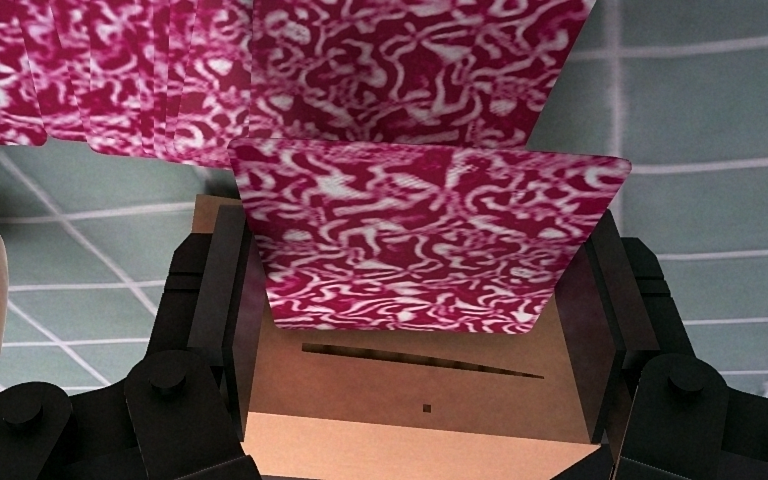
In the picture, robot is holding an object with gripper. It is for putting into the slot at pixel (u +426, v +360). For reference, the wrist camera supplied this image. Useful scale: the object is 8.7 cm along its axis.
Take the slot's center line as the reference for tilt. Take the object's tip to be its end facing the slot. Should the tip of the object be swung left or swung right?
It should be swung left.
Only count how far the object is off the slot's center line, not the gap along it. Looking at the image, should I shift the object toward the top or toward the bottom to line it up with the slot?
Shift it toward the bottom of the image.
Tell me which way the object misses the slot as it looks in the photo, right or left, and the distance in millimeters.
Left, 7.3 millimeters
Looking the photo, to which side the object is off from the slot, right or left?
Left
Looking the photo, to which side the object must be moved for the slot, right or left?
Right
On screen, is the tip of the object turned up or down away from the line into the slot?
up
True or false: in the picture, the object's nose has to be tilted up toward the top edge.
False
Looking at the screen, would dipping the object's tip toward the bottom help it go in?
Yes
